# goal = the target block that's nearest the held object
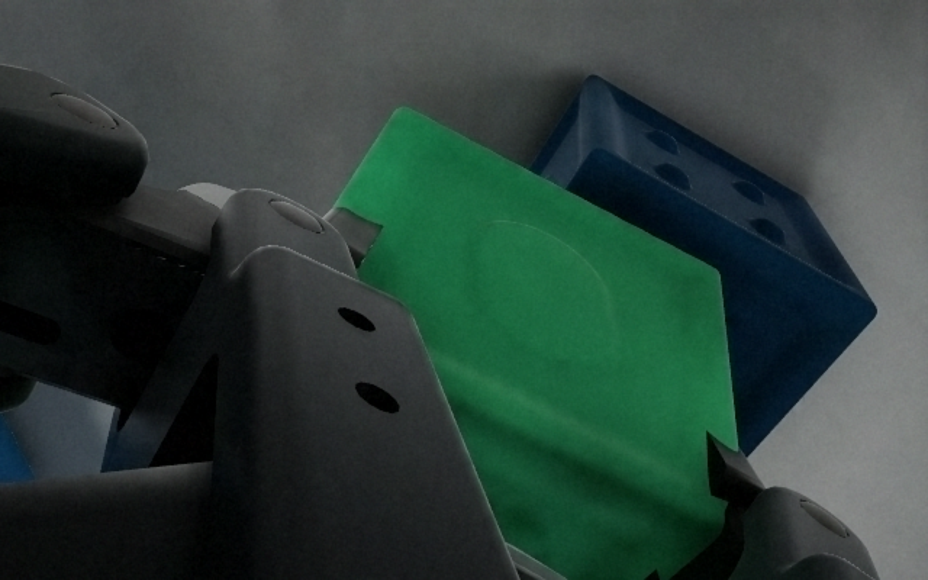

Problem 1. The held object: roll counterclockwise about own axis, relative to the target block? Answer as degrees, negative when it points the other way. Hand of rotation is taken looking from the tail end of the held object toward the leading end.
2

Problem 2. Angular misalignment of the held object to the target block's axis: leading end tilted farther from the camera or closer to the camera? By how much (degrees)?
7° closer

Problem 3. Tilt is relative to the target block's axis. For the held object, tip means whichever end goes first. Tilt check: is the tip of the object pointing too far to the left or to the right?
right

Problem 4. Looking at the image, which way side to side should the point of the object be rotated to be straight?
Left

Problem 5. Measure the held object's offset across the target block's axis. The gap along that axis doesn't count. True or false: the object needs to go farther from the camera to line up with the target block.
True

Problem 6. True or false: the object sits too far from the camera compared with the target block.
False

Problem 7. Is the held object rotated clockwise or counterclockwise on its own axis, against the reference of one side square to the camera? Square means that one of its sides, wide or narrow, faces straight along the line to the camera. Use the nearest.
clockwise

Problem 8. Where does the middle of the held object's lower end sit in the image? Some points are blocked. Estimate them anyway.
(486, 312)

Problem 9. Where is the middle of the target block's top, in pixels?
(643, 357)

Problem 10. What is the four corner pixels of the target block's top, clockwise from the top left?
(592, 143), (884, 313), (684, 532), (427, 397)

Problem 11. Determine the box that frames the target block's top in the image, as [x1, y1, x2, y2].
[427, 143, 884, 532]

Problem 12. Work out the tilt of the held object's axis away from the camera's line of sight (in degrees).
36

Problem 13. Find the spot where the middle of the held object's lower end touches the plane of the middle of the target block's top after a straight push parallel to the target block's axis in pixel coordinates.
(488, 302)
